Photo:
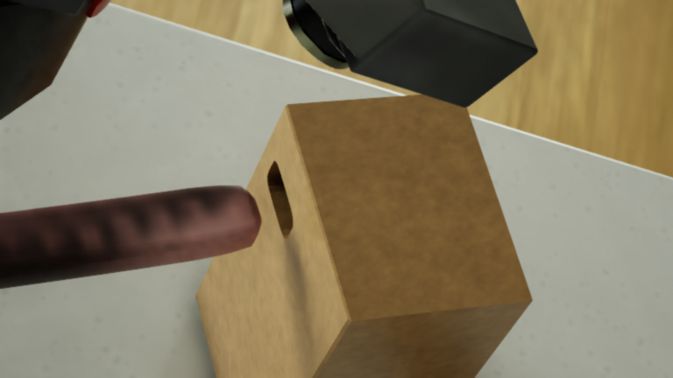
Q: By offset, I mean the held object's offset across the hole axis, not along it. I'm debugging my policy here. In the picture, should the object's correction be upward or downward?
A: Upward

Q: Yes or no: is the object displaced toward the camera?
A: Yes

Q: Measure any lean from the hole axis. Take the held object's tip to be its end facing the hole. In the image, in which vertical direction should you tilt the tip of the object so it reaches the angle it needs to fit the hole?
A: Down

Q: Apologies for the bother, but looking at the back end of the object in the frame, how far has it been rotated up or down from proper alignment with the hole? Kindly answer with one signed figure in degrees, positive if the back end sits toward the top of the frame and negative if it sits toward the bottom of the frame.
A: -4°
